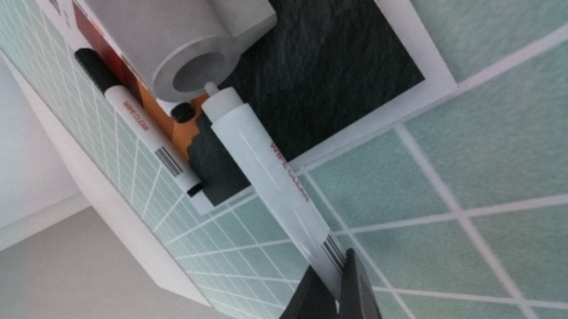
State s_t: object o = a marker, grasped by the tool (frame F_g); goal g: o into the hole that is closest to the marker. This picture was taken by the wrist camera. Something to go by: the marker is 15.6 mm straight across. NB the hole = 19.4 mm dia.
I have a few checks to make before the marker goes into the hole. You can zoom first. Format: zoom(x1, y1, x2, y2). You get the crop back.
zoom(110, 0, 310, 200)
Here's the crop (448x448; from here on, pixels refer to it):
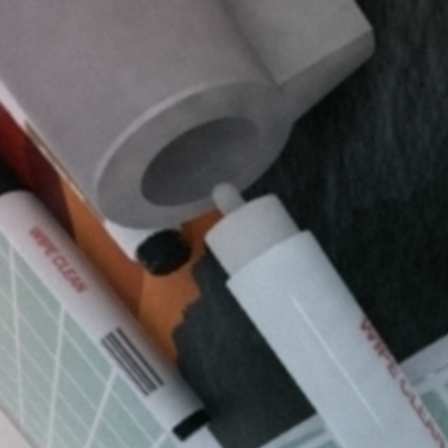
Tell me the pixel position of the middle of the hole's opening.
(204, 165)
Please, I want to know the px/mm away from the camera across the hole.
3.4
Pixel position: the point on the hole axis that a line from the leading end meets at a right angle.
(212, 176)
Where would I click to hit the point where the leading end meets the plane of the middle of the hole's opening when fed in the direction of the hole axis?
(210, 174)
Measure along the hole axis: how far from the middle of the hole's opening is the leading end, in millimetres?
2 mm
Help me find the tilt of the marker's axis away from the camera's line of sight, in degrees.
73°
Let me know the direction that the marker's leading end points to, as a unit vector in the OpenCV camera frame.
[-0.54, -0.82, -0.20]
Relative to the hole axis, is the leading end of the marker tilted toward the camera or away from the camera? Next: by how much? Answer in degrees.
Toward, 7°
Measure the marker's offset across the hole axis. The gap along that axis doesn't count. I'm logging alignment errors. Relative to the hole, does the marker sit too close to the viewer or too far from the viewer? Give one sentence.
It sits too far from the viewer.
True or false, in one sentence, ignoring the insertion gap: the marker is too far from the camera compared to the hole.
True, it is too far from the camera.
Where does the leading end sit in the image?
(217, 184)
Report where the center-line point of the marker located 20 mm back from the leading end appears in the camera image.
(293, 294)
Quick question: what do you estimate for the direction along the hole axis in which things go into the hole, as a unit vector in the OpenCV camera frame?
[-0.57, -0.82, -0.08]
